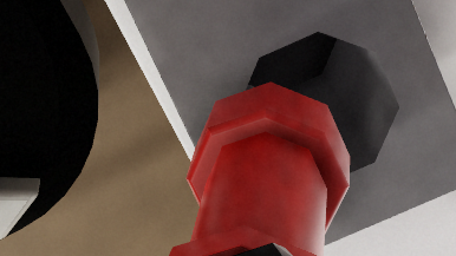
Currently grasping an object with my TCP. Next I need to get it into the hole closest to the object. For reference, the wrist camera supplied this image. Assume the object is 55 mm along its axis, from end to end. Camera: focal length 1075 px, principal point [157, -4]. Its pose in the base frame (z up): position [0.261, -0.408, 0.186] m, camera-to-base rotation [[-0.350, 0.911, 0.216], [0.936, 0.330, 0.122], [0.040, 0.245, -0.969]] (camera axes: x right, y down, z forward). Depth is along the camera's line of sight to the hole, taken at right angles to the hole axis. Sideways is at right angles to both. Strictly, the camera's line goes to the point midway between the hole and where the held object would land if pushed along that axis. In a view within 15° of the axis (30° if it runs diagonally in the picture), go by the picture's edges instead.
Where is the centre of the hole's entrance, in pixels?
[317, 110]

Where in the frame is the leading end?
[271, 149]

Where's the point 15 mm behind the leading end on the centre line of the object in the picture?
[262, 206]

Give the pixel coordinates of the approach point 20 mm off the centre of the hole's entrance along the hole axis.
[347, 167]

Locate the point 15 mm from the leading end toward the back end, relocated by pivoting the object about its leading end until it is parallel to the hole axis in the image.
[289, 197]

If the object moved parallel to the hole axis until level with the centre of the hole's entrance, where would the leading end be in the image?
[263, 127]

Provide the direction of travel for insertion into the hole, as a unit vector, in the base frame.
[0.00, 0.00, -1.00]

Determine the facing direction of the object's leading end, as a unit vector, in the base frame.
[-0.16, 0.17, -0.97]

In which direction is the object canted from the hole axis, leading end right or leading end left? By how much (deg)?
13.4° right

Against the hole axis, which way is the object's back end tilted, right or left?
Left

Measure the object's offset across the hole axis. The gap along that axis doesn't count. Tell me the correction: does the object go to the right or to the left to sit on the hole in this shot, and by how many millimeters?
To the right, 8 millimeters

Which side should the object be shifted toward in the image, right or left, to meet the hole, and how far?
Right, 8 mm

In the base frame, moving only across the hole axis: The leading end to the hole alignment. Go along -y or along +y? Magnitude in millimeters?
6 mm +y

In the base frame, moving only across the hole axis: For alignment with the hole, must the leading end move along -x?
Yes
